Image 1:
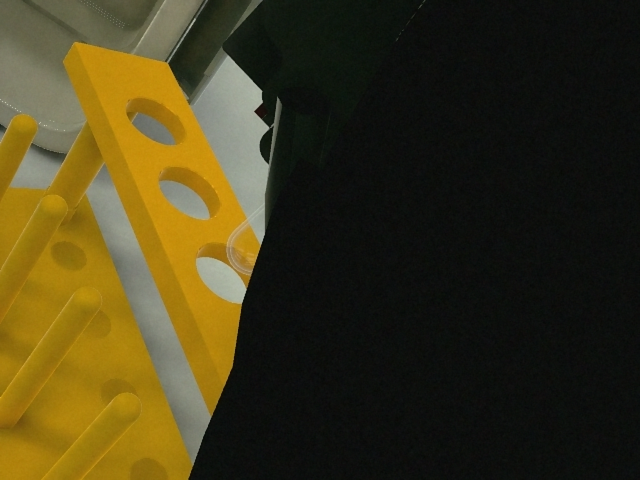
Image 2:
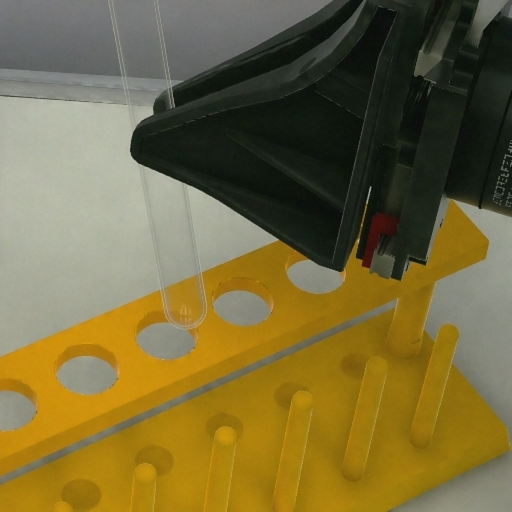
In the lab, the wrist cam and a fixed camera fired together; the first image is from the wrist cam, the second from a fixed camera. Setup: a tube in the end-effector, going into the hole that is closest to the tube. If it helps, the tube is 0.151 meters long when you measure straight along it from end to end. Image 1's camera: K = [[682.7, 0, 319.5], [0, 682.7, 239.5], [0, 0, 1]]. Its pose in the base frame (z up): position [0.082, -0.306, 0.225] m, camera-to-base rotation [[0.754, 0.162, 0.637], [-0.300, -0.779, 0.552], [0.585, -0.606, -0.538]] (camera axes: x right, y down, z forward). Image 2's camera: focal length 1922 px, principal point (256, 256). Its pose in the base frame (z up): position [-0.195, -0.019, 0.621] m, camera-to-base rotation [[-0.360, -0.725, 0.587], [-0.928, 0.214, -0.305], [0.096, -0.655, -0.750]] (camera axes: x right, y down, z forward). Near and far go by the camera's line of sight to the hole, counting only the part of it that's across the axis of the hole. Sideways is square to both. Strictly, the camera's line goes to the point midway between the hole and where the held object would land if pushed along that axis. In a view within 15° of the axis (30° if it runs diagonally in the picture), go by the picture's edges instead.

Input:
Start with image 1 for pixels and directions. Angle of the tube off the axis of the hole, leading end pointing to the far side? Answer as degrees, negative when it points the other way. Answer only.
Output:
-16
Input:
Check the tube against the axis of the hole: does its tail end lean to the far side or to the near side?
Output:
Far side
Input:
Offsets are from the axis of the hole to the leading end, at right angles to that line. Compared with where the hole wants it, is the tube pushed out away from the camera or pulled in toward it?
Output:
Pulled in
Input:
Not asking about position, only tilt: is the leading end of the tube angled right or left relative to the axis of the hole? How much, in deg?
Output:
Left, 6°
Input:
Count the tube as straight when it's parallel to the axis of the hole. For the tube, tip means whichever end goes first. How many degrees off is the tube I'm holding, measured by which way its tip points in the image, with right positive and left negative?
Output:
-6°
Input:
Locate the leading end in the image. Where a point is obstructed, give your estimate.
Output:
(234, 265)
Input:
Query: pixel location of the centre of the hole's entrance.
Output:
(228, 272)
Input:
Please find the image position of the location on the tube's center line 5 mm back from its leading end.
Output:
(246, 254)
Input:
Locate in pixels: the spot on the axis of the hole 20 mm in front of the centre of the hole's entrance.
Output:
(264, 232)
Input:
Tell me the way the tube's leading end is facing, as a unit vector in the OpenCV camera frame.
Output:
[-0.72, 0.63, 0.28]
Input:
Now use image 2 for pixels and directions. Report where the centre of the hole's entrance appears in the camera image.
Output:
(166, 334)
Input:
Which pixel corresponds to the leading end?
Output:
(188, 324)
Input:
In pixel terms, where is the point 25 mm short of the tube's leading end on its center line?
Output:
(178, 268)
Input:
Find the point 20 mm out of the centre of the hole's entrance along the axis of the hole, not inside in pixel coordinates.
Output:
(169, 297)
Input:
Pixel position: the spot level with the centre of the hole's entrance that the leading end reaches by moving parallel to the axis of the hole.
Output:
(186, 342)
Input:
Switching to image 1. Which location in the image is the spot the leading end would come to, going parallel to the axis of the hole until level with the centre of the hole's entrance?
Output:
(217, 284)
